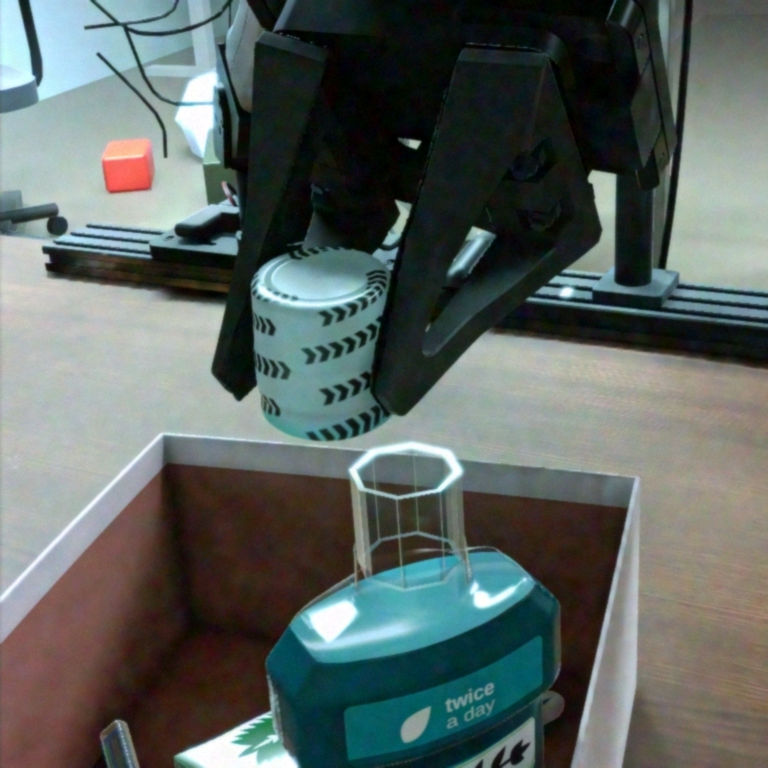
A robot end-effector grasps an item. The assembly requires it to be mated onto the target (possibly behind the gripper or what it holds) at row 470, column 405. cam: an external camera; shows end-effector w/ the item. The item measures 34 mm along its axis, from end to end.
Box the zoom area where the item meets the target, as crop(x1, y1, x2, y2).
crop(240, 160, 610, 530)
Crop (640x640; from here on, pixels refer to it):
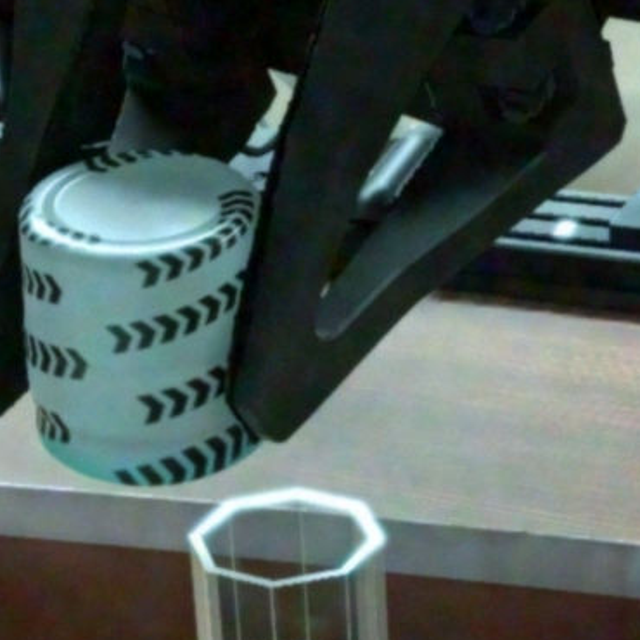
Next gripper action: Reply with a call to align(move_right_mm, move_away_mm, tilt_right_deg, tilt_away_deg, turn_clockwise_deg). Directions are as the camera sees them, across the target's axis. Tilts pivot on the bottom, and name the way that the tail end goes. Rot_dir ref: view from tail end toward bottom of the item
align(16.2, -4.8, -1, 7, 0)
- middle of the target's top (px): (285, 537)
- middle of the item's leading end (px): (157, 422)
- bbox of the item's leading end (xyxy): [37, 359, 277, 491]
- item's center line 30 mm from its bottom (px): (142, 226)
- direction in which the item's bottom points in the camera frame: [0.04, 0.84, 0.53]
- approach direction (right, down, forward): [0.06, 0.90, 0.42]
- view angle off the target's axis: 61°
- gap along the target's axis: 16.5 mm
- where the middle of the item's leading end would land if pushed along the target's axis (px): (167, 529)
